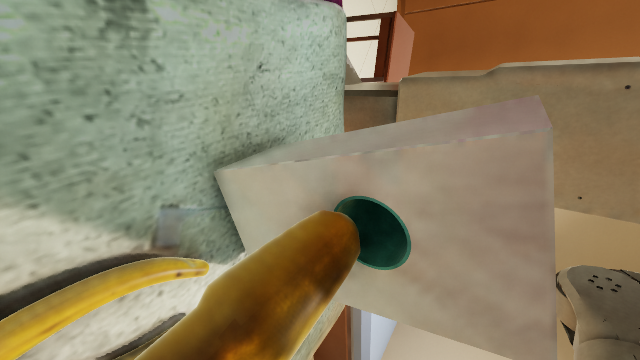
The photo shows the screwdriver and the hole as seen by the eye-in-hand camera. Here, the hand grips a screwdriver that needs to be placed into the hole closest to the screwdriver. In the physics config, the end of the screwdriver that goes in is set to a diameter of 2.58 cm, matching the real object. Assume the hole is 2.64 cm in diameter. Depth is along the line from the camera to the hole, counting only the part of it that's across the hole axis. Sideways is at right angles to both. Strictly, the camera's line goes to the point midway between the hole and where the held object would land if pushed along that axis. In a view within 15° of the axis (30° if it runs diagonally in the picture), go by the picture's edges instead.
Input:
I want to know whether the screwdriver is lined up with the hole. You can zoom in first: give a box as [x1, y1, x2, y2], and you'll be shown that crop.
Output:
[170, 80, 450, 360]
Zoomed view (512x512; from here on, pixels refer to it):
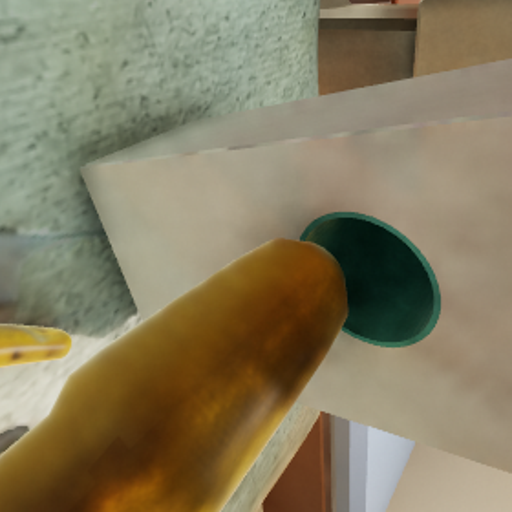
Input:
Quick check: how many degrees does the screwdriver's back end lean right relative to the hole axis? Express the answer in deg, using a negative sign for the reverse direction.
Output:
-2
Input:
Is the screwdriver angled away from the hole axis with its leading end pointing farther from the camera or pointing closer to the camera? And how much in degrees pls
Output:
13 degrees closer
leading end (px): (321, 265)
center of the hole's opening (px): (362, 281)
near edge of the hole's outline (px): (402, 240)
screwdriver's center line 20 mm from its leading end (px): (243, 342)
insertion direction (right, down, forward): [0.58, -0.38, 0.72]
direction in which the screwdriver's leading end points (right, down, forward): [0.67, -0.50, 0.55]
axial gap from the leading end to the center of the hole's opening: 4.7 mm
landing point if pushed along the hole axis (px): (333, 252)
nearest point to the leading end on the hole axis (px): (350, 296)
